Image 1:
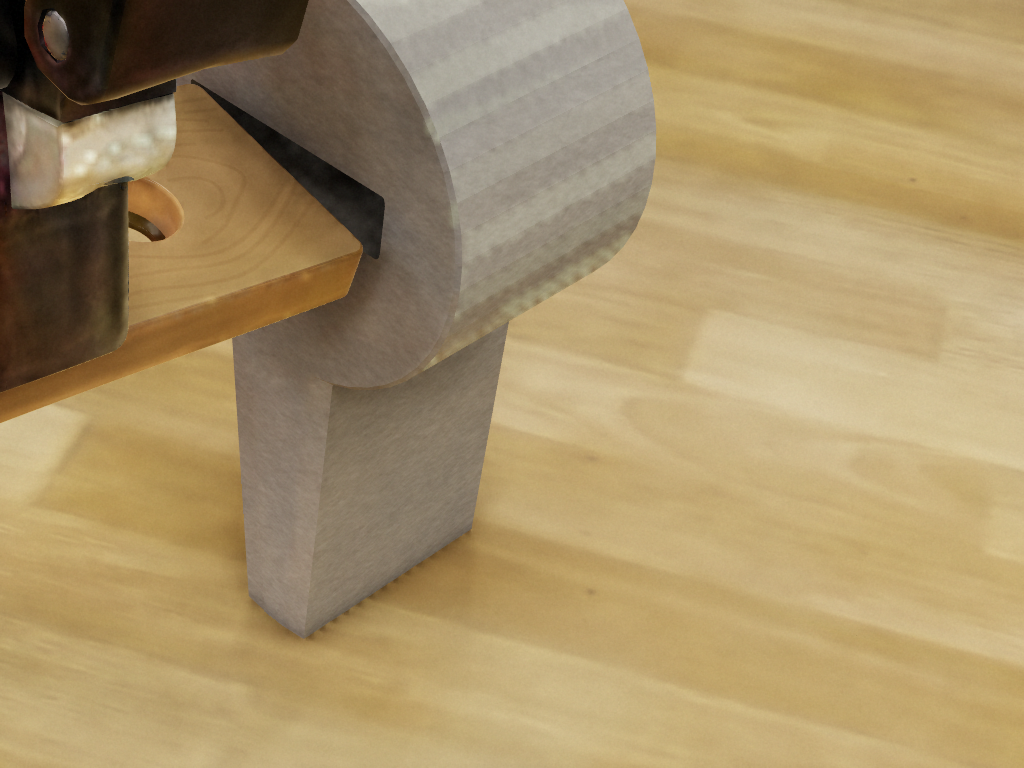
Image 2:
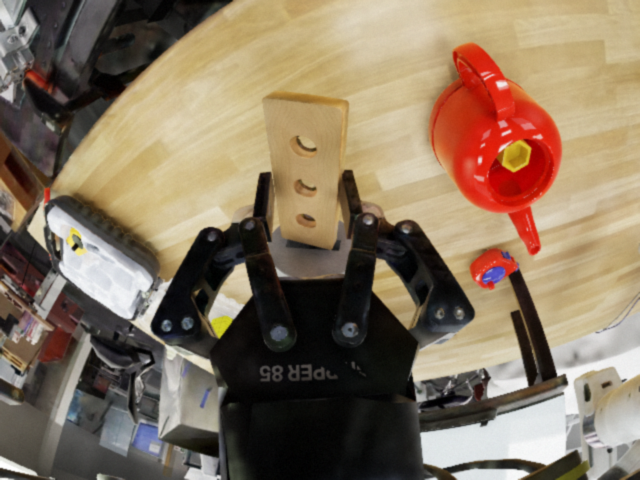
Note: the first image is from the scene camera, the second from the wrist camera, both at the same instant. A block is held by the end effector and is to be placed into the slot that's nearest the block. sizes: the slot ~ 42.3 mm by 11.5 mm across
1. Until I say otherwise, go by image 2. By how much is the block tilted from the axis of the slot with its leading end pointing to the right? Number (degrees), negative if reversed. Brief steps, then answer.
Leading end at (309, 240)
50 mm back along its center line: (308, 193)
If it were straight, that would be at (307, 186)
The difference has a component of 0.5 px to the right
At about 1.56 px/mm, that's 0.5 / 1.56 = 0.3 mm
Its rear end leans asin(0.3 / 50) = 0° that way
=> 0
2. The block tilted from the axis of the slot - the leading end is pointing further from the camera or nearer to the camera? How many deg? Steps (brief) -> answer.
Leading end at (309, 240)
50 mm back along its center line: (308, 193)
If it were straight, that would be at (307, 186)
The difference has a component of 6.1 px nearer to the camera
At about 0.89 px/mm, that's 6.1 / 0.89 = 6.9 mm
Its rear end leans asin(6.9 / 50) = 8° that way, so its leading end points further from the camera
=> further, 8 deg
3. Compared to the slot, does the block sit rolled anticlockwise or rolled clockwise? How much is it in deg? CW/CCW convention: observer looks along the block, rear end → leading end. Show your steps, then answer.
Across its leading end, its midline runs from (285, 234) to (334, 246)
Matched to the slot, that would run from (283, 238) to (335, 242)
So it's rolled about 11° clockwise
=> clockwise, 11 deg
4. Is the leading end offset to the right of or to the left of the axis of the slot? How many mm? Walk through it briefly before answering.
Leading end at (309, 240), slot at (313, 243)
Gap along the axis ≈ 4.2 mm
Pushed straight in, it lands at (309, 244)
Its miss has a component of 4.0 px to the left
Scale that way ≈ 1.28 px/mm
Offset = 4.0 / 1.28 = 3.1 mm
=> left, 3.1 mm
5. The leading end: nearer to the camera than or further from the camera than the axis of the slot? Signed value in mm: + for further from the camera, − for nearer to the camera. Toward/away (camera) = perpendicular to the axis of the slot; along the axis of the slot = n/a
-0.5
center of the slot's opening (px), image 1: (282, 168)
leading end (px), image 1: (275, 182)
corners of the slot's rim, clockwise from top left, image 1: (187, 75), (384, 198), (381, 264), (188, 140)
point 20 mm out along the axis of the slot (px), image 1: (176, 219)
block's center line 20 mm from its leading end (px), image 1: (166, 216)
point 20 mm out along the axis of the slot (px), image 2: (313, 224)
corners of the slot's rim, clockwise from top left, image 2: (287, 236), (340, 240), (340, 250), (285, 247)
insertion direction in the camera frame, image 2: [-0.01, 0.71, 0.71]
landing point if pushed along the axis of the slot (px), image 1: (296, 172)
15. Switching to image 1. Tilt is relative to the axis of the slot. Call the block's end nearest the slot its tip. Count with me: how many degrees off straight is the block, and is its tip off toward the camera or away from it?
4 degrees, away from the camera.
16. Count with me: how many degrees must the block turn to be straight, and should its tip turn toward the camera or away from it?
4 degrees, toward the camera.
